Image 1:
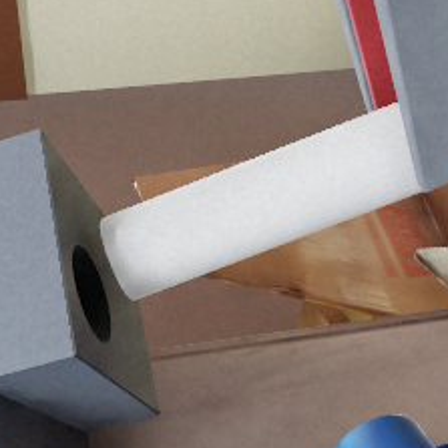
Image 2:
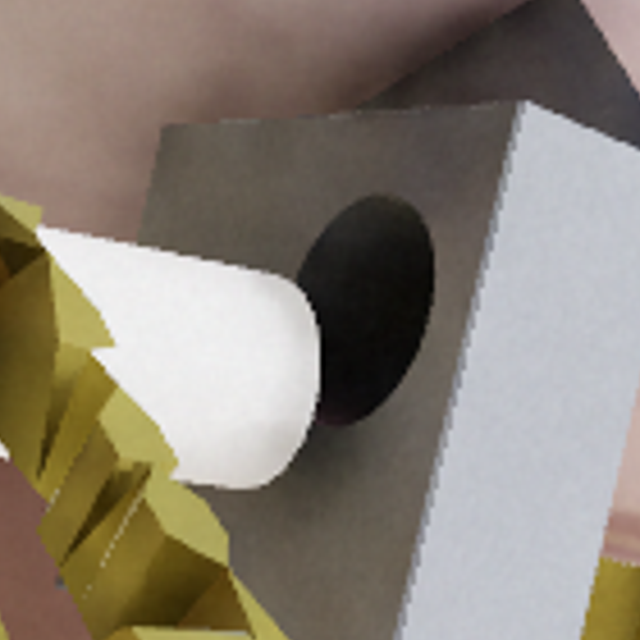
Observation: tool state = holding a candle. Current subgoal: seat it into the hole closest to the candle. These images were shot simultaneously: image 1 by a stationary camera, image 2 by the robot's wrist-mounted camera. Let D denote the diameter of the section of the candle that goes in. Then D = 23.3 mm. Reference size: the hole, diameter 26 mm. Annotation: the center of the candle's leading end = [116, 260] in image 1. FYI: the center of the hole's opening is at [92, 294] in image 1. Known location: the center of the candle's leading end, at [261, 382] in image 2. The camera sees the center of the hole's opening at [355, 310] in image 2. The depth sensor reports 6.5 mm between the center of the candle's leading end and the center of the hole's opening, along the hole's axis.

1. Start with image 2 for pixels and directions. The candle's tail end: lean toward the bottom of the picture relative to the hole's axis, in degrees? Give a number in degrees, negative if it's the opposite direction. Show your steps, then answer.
Leading end at [261, 382]
10 mm back along its center line: [184, 369]
If it were straight, that would be at [186, 360]
The difference has a component of 9.2 px toward the bottom of the picture
At about 9.45 px/mm, that's 9.2 / 9.45 = 1.0 mm
Its tail end leans asin(1.0 / 10) = 6° that way, so its leading end points toward the top of the picture
So: 6
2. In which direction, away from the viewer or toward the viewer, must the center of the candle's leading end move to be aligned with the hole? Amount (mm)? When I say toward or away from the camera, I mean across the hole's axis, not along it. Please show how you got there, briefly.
Image 2: leading end at [261, 382], hole at [355, 310]
Image 1: leading end at [116, 260], hole at [92, 294]
Let g be the gap along the axis, d the offset away from image 2's camera, and s the offset downward in image 2
s ≈ 10.5 mm
In image 2 it looks 7.3 mm out along the axis: 0.81 g + 0.58 d - 0.02 s = 7.3
In image 1 it looks -6.9 mm across the axis (down is positive): 0.54 d - 0.84 s = -6.9
Solving: g = 6.7 mm, d = 3.6 mm
So: Toward, 3.6 mm
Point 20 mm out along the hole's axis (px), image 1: [166, 273]
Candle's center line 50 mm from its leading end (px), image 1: [292, 193]
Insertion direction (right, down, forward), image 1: [-0.96, 0.25, 0.13]
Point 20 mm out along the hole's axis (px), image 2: [205, 261]
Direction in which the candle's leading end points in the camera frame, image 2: [0.80, 0.09, 0.59]
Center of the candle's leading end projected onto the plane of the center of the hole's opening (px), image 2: [308, 396]
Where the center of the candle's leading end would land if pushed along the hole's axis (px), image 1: [93, 267]
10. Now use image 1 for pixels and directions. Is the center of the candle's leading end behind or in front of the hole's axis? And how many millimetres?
Behind, 8.9 mm
